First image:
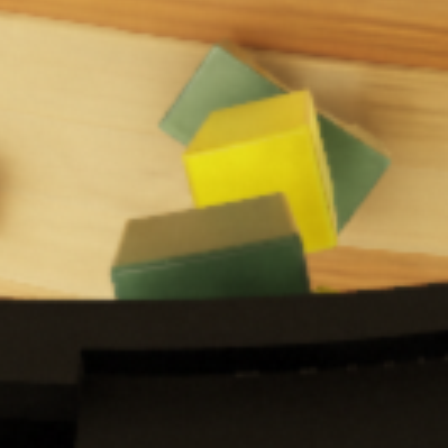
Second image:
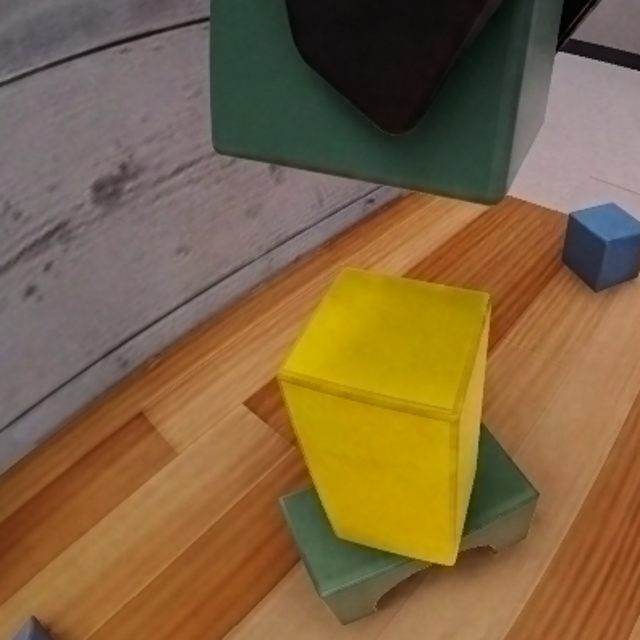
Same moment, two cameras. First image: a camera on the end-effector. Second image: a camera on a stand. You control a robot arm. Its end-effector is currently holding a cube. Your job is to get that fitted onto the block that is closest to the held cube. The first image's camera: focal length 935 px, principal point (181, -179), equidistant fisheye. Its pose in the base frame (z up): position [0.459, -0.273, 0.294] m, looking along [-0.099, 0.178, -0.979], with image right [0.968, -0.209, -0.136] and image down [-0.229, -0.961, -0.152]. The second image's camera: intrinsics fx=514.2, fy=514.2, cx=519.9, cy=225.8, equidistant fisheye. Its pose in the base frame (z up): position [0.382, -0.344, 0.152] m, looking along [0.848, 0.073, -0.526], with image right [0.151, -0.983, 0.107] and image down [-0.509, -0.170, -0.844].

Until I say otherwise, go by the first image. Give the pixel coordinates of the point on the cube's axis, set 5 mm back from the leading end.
(219, 287)

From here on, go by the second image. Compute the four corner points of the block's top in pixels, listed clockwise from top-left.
(343, 263), (492, 290), (458, 418), (271, 372)

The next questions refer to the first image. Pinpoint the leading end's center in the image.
(219, 278)

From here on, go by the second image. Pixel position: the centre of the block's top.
(390, 329)

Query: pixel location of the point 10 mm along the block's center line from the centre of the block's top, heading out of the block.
(386, 281)

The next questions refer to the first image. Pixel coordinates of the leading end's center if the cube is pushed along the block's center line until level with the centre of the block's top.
(235, 226)

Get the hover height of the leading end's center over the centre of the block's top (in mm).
35.7

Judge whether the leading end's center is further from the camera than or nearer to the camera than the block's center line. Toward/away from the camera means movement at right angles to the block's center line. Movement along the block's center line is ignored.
Further

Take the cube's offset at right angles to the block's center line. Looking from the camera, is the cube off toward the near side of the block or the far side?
Far side

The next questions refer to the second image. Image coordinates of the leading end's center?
(397, 137)

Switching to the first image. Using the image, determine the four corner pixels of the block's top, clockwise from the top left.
(179, 153), (309, 124), (338, 247), (210, 274)

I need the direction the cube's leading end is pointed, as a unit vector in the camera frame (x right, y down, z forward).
[0.02, 0.16, 0.99]

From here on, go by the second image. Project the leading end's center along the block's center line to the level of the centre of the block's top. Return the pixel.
(404, 363)

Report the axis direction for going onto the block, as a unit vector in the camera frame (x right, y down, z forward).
[-0.11, 0.84, 0.53]

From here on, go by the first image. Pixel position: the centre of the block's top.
(259, 201)

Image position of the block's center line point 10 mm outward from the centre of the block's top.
(256, 213)

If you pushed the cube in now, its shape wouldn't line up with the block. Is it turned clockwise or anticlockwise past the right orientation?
It's turned clockwise past it.

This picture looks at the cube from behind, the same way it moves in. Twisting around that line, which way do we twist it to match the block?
Counterclockwise.

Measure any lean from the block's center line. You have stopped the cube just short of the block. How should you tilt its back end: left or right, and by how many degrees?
Left, 6°

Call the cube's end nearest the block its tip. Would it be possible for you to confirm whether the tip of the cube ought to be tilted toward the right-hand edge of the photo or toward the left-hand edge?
It ought to be tilted toward the right-hand edge.

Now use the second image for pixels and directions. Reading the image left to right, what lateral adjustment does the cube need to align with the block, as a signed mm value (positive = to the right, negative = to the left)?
-1.9 mm

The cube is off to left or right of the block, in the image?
Right
